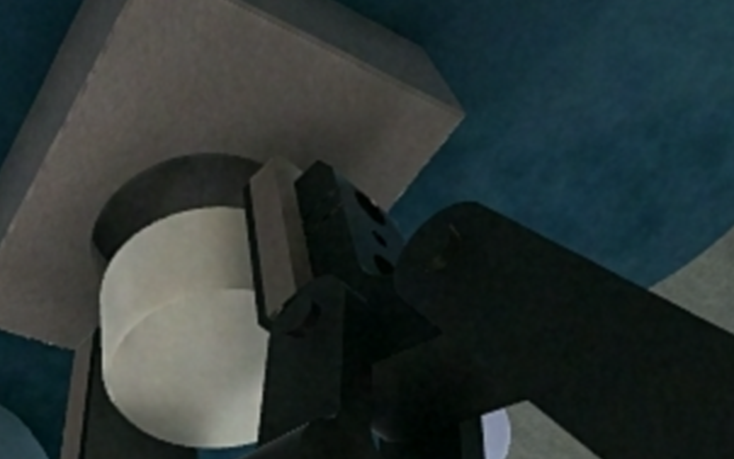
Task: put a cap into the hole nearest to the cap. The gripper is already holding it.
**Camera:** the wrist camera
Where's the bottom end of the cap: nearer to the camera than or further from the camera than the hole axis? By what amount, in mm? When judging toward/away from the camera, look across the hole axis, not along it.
Nearer, 2.2 mm

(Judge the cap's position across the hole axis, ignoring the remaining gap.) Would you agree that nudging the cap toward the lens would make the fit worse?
Yes

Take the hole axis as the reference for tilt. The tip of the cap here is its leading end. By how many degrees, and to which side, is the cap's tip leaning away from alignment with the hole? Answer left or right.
3 degrees, right

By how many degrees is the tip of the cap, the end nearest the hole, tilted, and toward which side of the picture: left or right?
3° to the right

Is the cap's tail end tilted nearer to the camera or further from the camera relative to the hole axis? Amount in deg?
Nearer, 1°
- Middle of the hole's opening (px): (200, 246)
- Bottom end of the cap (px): (211, 297)
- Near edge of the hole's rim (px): (180, 156)
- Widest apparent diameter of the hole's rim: 219 px
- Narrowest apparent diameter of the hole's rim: 170 px
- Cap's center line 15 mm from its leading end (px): (221, 363)
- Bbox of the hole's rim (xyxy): [90, 152, 307, 326]
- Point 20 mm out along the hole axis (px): (218, 323)
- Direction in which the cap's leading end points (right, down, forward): [-0.09, -0.69, 0.72]
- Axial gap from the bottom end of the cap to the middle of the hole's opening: 15.9 mm
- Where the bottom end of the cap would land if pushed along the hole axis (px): (198, 237)
